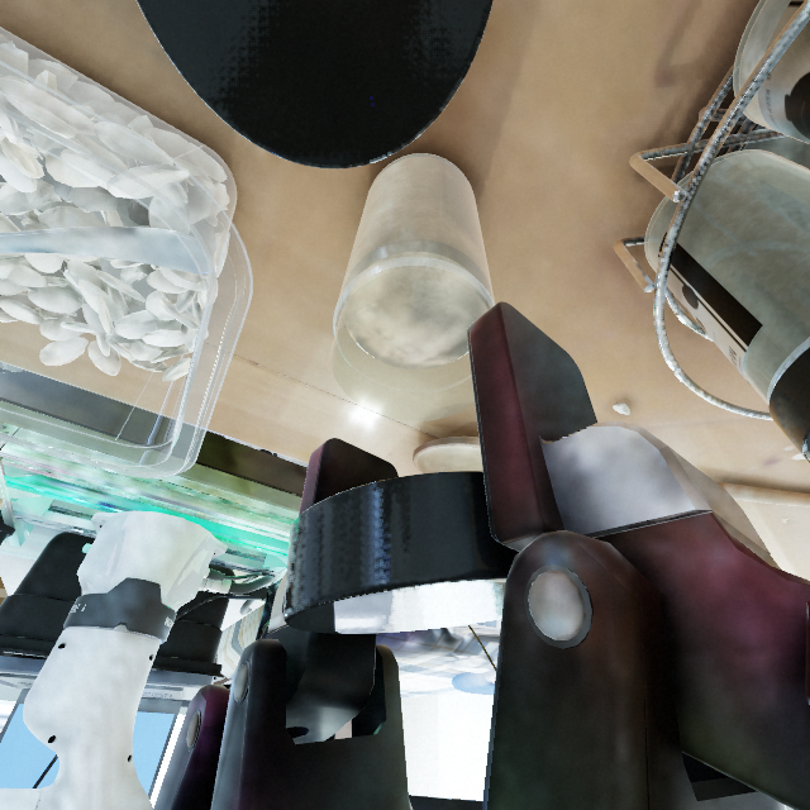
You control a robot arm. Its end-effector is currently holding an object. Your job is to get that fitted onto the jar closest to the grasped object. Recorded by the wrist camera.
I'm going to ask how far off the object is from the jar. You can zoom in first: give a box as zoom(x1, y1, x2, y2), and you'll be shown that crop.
zoom(160, 250, 620, 710)
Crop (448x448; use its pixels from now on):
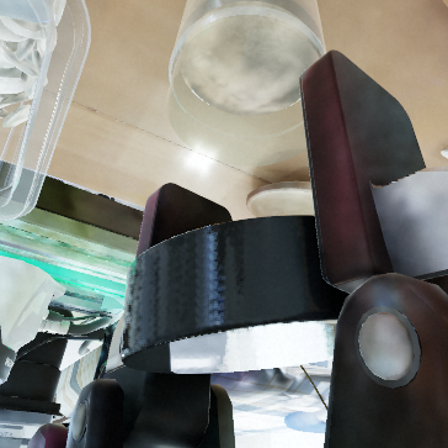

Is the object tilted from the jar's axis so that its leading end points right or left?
left

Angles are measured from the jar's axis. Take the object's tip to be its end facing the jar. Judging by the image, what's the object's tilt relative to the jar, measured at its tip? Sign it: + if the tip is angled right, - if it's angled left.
-7°

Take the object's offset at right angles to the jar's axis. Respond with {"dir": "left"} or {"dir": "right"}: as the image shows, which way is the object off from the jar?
{"dir": "right"}

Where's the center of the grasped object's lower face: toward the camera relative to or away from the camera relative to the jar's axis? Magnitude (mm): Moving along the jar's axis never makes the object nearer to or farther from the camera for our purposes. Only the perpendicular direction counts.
away, 0.3 mm

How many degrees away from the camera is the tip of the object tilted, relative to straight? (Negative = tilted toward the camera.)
-7°

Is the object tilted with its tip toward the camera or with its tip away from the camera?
It's tilted 7° with its tip toward the camera.

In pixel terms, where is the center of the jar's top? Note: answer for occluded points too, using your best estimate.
(247, 116)

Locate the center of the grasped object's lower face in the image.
(260, 272)

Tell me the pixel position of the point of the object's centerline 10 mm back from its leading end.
(268, 335)

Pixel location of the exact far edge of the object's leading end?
(256, 304)

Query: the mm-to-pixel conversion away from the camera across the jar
3.1

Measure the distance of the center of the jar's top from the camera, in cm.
9.2 cm

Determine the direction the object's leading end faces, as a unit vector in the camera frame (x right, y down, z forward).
[-0.09, -0.81, 0.58]

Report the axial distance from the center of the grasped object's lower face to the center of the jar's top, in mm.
39.4 mm

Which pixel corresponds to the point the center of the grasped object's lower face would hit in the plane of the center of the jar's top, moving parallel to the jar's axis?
(260, 117)

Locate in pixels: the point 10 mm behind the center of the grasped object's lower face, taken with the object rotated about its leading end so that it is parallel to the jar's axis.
(260, 334)
